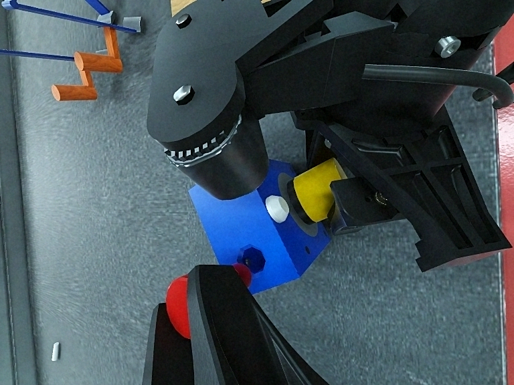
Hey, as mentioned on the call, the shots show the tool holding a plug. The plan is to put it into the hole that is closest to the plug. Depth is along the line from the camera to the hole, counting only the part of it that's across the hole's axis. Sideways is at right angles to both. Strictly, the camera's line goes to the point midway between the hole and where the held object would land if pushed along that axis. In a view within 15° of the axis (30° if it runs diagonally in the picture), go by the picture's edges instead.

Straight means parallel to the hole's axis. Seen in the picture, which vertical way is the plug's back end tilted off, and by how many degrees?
Up, 2.2°
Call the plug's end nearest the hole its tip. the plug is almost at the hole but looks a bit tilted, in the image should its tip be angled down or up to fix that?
its tip should be angled up.
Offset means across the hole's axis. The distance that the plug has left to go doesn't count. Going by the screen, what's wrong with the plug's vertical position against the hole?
It's low
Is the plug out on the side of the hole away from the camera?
No
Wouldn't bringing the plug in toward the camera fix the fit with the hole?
No
